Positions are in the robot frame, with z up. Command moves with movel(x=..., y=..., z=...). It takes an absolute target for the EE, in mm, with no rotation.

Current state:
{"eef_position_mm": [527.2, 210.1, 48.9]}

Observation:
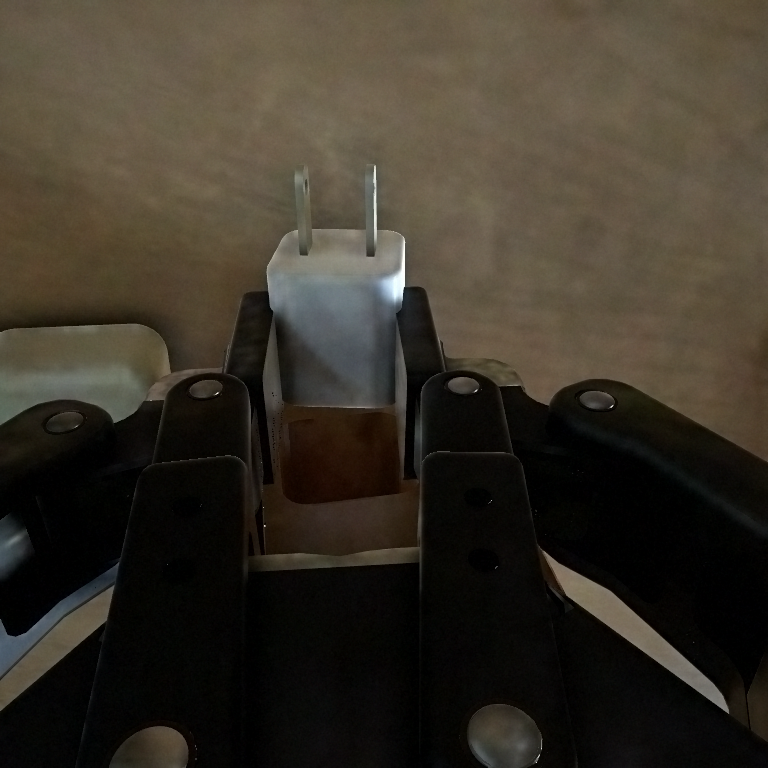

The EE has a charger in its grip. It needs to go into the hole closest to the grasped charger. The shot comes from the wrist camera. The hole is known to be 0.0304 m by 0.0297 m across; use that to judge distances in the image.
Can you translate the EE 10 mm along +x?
movel(x=537.2, y=210.1, z=48.9)
